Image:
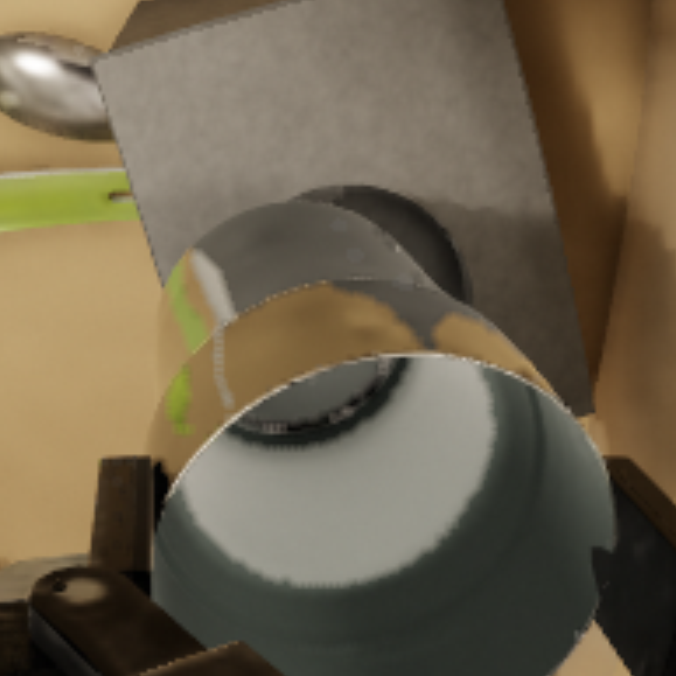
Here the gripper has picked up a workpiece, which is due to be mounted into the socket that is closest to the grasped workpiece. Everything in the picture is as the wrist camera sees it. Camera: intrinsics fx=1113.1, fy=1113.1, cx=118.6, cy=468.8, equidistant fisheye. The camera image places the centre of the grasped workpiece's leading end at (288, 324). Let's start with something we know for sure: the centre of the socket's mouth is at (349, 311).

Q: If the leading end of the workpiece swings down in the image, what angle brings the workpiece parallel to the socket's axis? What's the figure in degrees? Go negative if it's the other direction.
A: 7.6
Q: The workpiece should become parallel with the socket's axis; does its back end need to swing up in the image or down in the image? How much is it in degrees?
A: Up, 7.6°
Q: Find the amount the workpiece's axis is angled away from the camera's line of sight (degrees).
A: 22.7°
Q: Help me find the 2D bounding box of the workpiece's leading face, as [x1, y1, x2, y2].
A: [168, 208, 405, 431]
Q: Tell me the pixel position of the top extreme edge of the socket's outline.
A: (355, 184)
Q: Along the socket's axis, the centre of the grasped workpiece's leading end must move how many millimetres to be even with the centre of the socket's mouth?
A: Unclear when looking along the axis: about 8 to 36 mm. A look from the side would settle it.
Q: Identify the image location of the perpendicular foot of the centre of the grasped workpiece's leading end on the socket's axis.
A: (359, 334)
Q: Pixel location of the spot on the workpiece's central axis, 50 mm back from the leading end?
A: (330, 427)
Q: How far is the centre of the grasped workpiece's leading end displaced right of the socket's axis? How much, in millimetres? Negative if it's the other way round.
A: -15.5
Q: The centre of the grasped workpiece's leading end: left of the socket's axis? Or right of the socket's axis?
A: Left
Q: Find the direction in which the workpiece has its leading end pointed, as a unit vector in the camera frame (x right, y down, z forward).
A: [-0.01, -0.47, 0.88]
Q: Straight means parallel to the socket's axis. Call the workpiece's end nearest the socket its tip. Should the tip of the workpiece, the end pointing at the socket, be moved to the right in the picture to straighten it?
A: Yes
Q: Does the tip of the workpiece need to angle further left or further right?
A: Further right
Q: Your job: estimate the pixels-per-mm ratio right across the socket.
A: 4.2
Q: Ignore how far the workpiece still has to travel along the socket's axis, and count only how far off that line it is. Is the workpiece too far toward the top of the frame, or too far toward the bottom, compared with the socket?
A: Too far toward the top
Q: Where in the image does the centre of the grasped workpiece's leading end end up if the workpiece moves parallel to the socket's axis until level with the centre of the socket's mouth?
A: (284, 302)
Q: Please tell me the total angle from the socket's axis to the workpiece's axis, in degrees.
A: 9.9°
